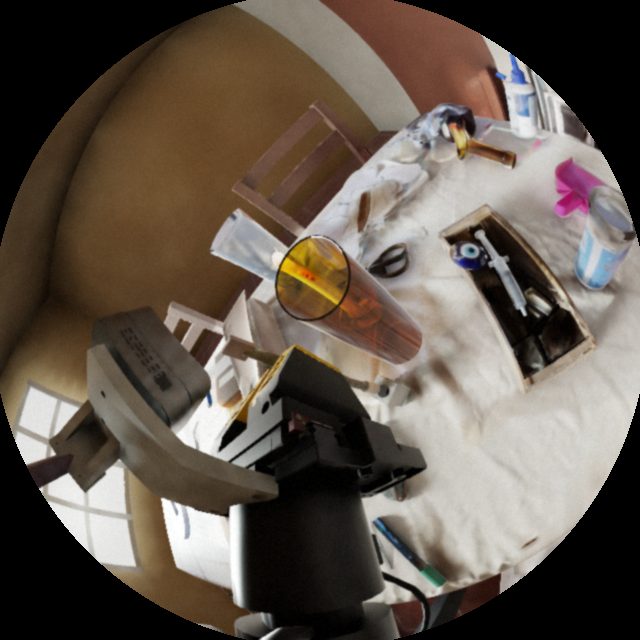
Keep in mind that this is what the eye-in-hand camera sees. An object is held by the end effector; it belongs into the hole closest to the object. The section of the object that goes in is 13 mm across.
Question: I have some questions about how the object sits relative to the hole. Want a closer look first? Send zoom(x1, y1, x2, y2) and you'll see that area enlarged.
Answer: zoom(320, 340, 420, 440)
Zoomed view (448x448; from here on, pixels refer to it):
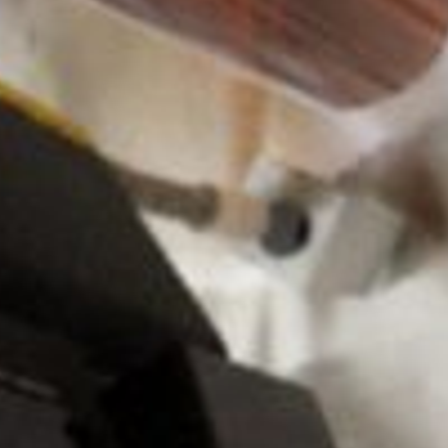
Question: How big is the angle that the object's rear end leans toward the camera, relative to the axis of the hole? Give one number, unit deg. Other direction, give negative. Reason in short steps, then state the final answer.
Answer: If it were straight, the object would be seen about 28° from end-on
It's seen about 30° from end-on
Its rear end leans 30 - 28 = 2° away from the camera, so its leading end points toward the camera
Answer: -2
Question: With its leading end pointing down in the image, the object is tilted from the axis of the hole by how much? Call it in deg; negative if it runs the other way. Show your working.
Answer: Leading end at [254, 220]
50 mm back along its center line: [139, 192]
If it were straight, that would be at [145, 194]
The difference has a component of 1.3 px up in the image
At about 4.64 px/mm, that's 1.3 / 4.64 = 0.3 mm
Its rear end leans asin(0.3 / 50) = 0° that way
Answer: 0
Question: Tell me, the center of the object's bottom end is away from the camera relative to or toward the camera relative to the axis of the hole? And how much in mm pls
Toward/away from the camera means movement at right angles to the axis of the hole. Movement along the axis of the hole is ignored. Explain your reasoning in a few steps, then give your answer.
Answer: Leading end at [254, 220], hole at [283, 228]
Gap along the axis ≈ 0.6 mm
Pushed straight in, it lands at [255, 220]
Its miss has a component of 29.7 px away from the camera
Scale that way ≈ 3.48 px/mm
Offset = 29.7 / 3.48 = 8.5 mm
Answer: 8.5 mm away
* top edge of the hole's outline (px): [291, 198]
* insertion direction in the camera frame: [0.66, 0.35, 0.66]
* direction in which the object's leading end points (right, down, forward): [0.68, 0.36, 0.64]
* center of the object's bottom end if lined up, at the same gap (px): [282, 228]
